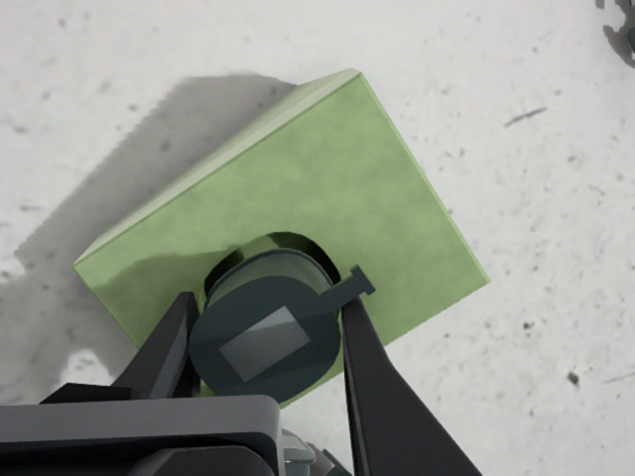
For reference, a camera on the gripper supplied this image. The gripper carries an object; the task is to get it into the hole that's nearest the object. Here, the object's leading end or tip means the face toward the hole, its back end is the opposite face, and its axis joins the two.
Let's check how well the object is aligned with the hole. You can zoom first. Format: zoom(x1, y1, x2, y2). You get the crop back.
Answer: zoom(150, 160, 380, 390)
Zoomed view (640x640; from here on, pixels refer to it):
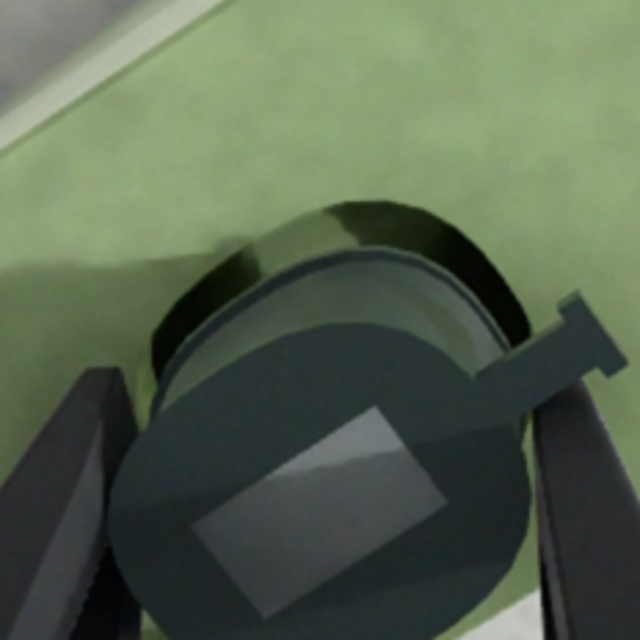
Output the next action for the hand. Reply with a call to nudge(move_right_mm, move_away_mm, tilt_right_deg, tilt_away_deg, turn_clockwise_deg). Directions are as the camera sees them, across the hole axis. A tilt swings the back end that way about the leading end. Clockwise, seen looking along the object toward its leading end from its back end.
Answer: nudge(-0.1, -0.1, 3, -1, 0)
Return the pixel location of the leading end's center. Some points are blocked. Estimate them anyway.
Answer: (338, 416)
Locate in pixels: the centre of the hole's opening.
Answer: (339, 387)
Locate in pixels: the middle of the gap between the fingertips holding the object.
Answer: (332, 402)
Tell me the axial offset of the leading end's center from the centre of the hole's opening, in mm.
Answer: 7
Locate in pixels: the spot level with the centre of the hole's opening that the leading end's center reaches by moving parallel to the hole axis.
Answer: (340, 389)
